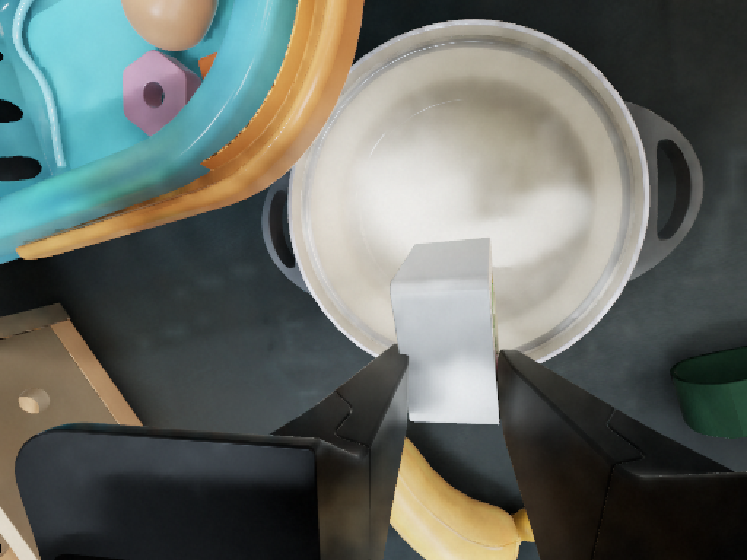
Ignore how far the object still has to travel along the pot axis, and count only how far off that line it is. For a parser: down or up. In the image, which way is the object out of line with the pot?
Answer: down

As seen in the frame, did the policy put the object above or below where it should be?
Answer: Below

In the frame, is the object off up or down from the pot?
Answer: down

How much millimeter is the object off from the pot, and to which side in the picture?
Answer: 5.0 mm to the right

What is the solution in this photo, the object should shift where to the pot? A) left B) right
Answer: A

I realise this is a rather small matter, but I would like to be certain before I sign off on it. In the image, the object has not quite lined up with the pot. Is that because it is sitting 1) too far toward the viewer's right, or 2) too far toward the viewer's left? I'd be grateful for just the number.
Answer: 1

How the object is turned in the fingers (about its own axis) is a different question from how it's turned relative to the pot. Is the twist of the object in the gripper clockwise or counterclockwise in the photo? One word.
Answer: counterclockwise

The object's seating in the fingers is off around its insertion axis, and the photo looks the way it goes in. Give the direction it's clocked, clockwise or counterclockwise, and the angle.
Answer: counterclockwise, 9°

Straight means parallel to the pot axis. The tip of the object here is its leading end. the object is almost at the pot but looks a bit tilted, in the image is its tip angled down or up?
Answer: its tip is angled up.
